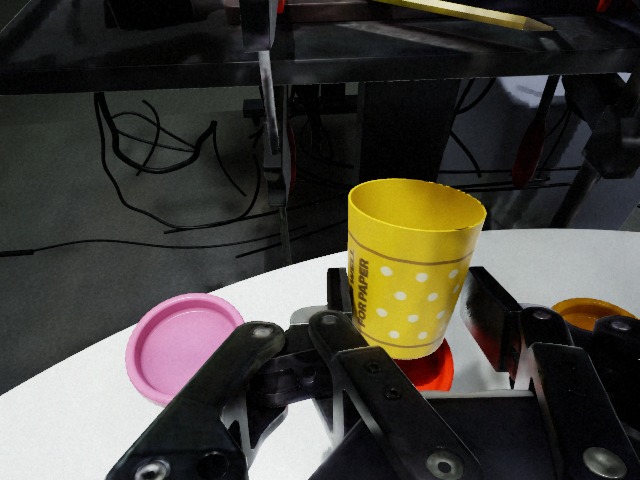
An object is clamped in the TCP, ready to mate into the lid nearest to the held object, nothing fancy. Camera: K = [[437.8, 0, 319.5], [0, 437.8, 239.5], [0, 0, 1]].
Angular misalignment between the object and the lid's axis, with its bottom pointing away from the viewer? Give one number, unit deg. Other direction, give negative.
-22
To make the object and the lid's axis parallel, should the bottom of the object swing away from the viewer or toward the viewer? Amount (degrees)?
22° away
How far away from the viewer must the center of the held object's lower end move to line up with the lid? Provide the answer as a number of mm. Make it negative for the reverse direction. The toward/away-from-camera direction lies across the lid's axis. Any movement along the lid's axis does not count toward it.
-7.3
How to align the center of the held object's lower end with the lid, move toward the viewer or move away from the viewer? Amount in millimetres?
7.3 mm toward
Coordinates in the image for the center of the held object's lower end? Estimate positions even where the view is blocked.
[395, 329]
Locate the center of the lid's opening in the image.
[390, 357]
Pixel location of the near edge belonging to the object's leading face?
[386, 360]
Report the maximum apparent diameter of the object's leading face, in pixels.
95
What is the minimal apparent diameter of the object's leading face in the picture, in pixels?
58
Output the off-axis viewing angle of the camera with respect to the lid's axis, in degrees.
27
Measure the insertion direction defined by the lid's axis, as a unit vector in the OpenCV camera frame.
[0.02, 0.65, 0.76]
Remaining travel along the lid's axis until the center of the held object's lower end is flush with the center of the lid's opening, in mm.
9.9 mm
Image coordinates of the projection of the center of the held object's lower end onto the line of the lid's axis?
[393, 346]
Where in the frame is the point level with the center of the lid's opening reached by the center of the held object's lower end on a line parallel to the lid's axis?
[392, 341]
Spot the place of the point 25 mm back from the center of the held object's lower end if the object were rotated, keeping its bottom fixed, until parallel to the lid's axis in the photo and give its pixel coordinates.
[403, 294]
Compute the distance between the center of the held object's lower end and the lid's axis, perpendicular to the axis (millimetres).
7.4
